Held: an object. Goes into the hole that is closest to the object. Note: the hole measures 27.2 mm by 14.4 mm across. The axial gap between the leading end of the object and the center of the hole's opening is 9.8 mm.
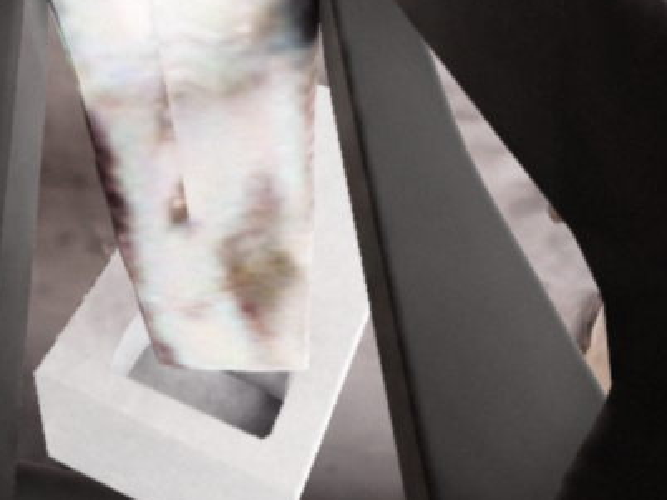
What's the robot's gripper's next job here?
Tilt the object's back end 8.3° right, pivoting on its leading end. Roll it 19.1° clockwise, as seen from its back end. Shift the object 0.41 cm left. Then push it straight in.

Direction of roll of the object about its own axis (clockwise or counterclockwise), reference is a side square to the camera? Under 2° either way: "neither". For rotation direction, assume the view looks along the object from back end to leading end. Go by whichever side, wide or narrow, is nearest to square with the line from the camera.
clockwise
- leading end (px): (234, 344)
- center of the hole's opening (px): (204, 362)
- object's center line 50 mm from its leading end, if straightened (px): (267, 121)
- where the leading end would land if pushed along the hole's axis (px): (229, 375)
